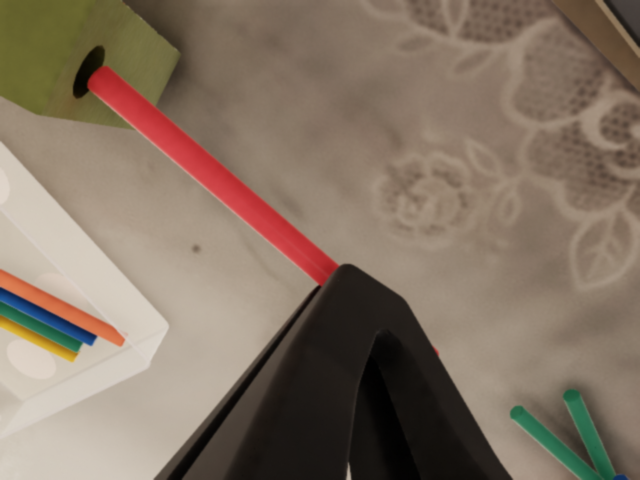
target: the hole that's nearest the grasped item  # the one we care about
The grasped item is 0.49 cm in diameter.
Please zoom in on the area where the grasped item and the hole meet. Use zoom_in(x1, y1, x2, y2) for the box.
zoom_in(20, 0, 230, 210)
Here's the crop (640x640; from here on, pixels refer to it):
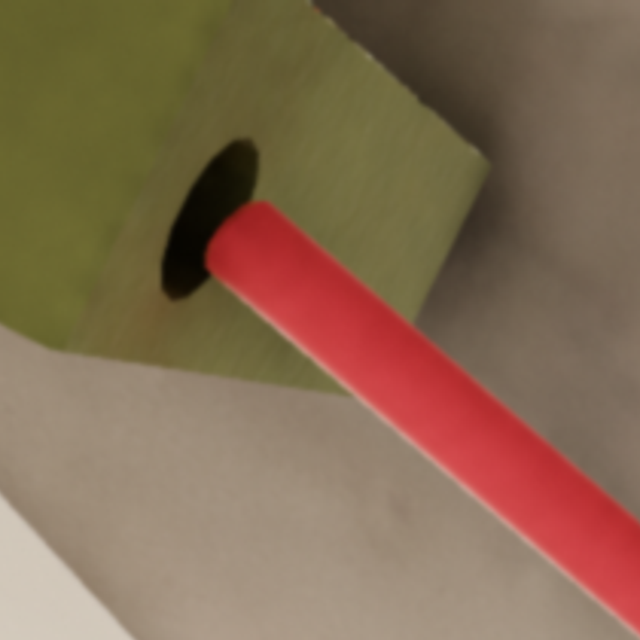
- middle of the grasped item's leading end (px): (231, 230)
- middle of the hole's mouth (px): (211, 220)
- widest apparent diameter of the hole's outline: 181 px
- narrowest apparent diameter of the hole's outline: 62 px
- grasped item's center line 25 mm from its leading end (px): (596, 542)
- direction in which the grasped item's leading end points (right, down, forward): [-0.75, -0.65, -0.15]
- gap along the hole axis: 1 mm
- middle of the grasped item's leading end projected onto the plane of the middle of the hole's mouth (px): (208, 218)
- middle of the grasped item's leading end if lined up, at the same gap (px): (233, 232)

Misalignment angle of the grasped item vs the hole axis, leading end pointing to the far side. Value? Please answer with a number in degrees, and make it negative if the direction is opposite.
-2.6

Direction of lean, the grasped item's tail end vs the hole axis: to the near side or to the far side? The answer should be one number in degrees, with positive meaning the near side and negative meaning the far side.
-2.6

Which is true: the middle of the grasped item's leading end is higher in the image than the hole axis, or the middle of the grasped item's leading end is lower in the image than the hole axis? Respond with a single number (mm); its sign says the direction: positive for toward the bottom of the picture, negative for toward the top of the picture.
0

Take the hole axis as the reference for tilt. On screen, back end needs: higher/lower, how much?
Higher, 12.9°
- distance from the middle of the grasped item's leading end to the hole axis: 0 mm
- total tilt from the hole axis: 13.2 deg
